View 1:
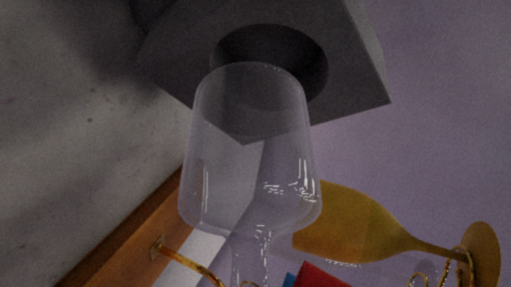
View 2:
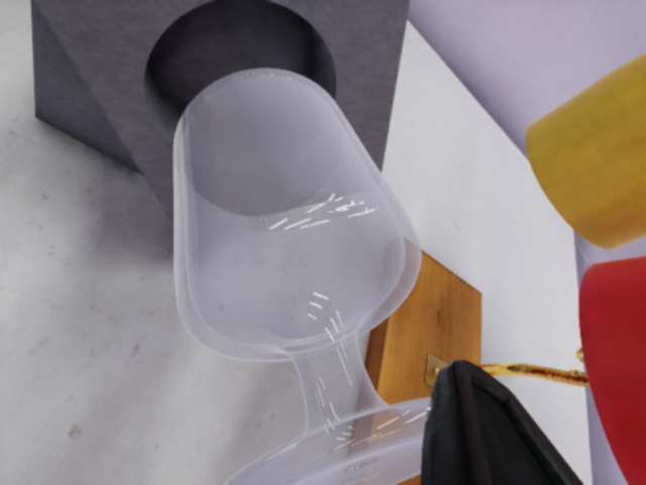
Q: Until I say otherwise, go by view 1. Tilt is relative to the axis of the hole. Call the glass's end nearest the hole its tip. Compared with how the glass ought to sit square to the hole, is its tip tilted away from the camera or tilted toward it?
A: Away from the camera
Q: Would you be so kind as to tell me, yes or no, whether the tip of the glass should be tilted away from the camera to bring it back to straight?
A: No
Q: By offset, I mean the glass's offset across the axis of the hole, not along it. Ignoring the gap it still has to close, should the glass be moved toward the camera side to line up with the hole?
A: Yes
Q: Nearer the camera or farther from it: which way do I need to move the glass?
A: Nearer the camera.
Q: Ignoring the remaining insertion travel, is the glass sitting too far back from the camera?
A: Yes.
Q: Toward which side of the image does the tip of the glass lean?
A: Left
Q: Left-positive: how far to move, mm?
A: -8.6 mm
